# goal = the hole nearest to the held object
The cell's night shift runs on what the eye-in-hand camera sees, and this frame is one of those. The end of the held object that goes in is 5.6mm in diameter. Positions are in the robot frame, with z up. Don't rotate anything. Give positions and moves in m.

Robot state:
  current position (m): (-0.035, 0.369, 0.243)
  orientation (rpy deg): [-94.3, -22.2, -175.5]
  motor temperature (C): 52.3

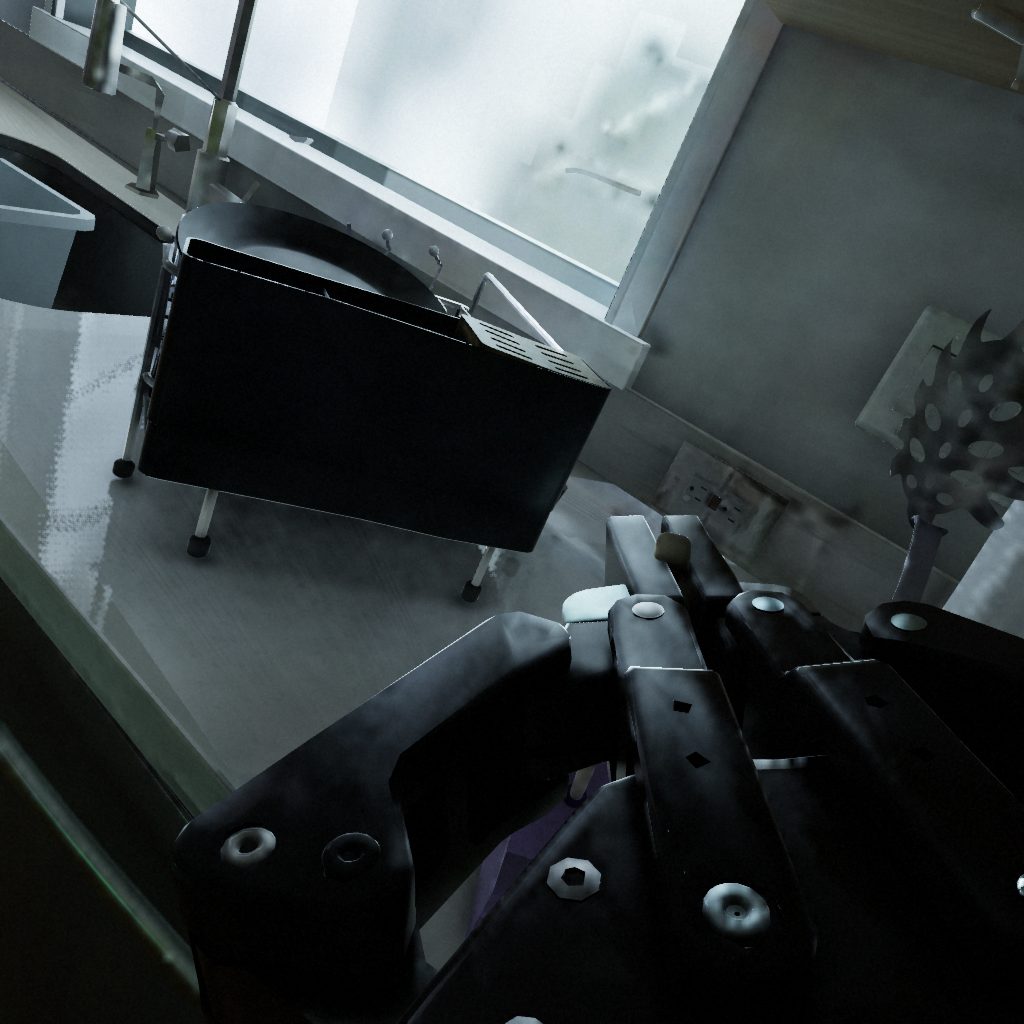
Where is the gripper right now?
(-0.035, 0.369, 0.243)
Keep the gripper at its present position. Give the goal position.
(-0.035, 0.369, 0.243)
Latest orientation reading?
[-94.3, -22.2, -175.5]
